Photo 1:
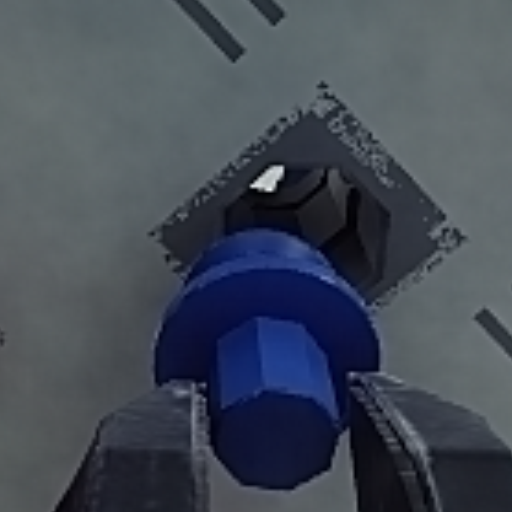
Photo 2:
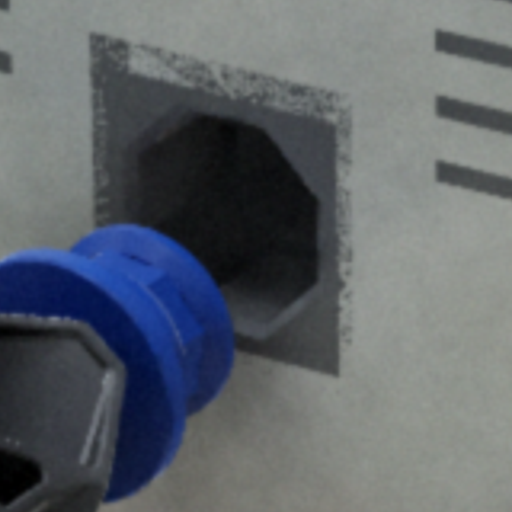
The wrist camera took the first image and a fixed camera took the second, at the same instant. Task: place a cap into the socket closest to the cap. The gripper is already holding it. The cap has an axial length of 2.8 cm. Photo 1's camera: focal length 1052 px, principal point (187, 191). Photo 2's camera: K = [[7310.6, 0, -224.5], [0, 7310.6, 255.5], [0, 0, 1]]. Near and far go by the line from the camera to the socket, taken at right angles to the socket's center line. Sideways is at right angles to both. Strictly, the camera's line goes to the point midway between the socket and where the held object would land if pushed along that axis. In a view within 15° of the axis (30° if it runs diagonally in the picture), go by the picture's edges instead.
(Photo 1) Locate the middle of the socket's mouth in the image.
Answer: (300, 242)
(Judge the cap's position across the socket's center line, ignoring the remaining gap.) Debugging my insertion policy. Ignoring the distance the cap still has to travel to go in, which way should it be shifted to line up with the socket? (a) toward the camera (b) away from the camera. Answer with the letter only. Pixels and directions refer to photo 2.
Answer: a
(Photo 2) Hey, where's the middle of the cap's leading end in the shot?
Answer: (159, 311)
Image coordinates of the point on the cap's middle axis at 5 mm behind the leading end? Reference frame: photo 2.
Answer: (127, 334)
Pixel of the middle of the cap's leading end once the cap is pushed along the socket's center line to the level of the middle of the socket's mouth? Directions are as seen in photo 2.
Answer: (208, 280)
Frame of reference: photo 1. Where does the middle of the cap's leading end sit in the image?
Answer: (258, 294)
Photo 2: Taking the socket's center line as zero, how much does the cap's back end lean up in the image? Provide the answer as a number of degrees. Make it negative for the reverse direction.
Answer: -2
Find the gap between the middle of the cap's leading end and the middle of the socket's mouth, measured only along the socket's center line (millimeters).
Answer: 7.6 mm
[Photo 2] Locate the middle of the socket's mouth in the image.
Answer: (222, 219)
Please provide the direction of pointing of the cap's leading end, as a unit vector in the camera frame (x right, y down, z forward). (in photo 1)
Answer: [0.00, -0.38, 0.92]
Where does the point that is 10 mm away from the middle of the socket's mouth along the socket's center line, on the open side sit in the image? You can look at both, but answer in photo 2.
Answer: (157, 260)
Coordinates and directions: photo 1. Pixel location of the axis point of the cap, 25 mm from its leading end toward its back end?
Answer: (274, 422)
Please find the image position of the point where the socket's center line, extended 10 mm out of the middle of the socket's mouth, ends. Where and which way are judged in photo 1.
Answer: (310, 278)
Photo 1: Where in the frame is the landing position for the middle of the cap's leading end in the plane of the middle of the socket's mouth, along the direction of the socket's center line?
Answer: (253, 265)
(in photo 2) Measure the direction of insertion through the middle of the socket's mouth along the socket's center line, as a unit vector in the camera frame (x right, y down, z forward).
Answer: [0.60, -0.36, 0.72]
